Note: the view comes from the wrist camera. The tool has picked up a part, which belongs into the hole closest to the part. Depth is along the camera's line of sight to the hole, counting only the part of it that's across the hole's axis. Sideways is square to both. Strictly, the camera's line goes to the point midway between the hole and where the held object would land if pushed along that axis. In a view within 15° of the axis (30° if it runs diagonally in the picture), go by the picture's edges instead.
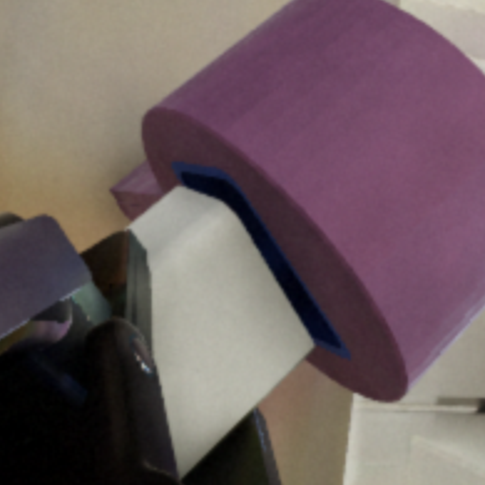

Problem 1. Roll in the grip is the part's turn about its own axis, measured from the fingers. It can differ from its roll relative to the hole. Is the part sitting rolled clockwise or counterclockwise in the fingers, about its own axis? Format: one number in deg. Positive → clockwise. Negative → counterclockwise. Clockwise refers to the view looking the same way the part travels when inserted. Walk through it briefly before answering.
Across its leading end, its midline runs from (200, 190) to (291, 332)
Square in the fingers, that would run from (199, 189) to (293, 333)
So it's rolled about 2° clockwise
Final answer: +2
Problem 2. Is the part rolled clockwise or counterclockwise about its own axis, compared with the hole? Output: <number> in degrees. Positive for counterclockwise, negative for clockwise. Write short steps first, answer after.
Across its leading end, its midline runs from (200, 190) to (291, 332)
Matched to the hole, that would run from (196, 189) to (296, 335)
So it's rolled about 6° clockwise
Final answer: -6
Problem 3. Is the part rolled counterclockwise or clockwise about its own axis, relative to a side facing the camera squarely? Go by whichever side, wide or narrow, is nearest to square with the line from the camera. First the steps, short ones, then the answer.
Across its leading end, its midline runs from (200, 190) to (291, 332)
Square to the camera, that would run from (185, 192) to (312, 339)
So it's rolled about 31° clockwise
Final answer: Clockwise
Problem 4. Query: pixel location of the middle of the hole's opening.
(257, 257)
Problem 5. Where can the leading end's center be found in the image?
(247, 264)
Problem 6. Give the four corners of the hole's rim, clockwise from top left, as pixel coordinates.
(175, 170), (231, 179), (349, 354), (278, 319)
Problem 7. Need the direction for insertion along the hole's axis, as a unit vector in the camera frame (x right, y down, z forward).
[0.75, -0.58, 0.32]
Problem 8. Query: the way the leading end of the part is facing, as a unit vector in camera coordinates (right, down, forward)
[0.75, -0.58, 0.31]
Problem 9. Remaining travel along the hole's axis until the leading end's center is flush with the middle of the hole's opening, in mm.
2.4 mm
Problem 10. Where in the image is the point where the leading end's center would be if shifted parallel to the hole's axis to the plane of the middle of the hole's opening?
(256, 256)
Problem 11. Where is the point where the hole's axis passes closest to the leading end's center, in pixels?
(248, 265)
